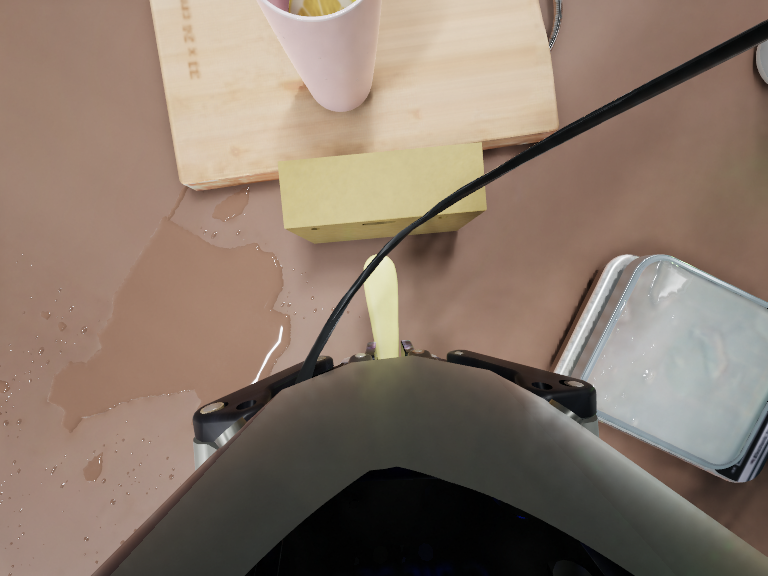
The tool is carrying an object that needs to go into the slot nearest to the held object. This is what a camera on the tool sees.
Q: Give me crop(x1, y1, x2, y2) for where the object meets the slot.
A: crop(280, 190, 510, 420)
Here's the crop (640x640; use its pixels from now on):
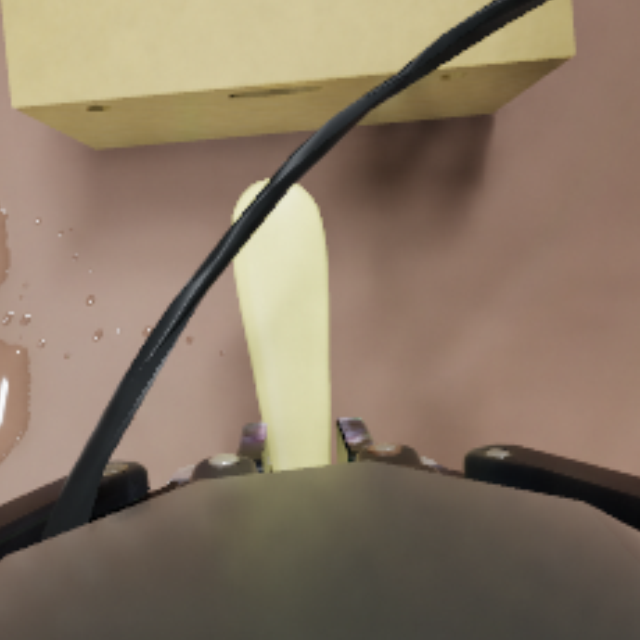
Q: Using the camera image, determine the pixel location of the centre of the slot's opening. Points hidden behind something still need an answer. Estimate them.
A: (275, 92)
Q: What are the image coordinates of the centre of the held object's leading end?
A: (272, 178)
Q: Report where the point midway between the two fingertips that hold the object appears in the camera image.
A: (298, 455)
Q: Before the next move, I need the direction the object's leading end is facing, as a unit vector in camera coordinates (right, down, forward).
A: [-0.09, -1.00, -0.01]
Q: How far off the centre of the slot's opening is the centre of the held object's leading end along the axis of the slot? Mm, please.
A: 22 mm
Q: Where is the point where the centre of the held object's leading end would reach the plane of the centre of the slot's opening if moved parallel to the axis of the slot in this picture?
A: (264, 88)
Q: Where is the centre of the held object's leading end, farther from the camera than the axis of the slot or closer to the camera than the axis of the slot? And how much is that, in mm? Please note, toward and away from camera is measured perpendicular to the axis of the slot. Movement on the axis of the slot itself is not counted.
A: Can't tell exactly from this view: somewhere between 13 mm closer and 1 mm closer. A closer look or another angle would help.
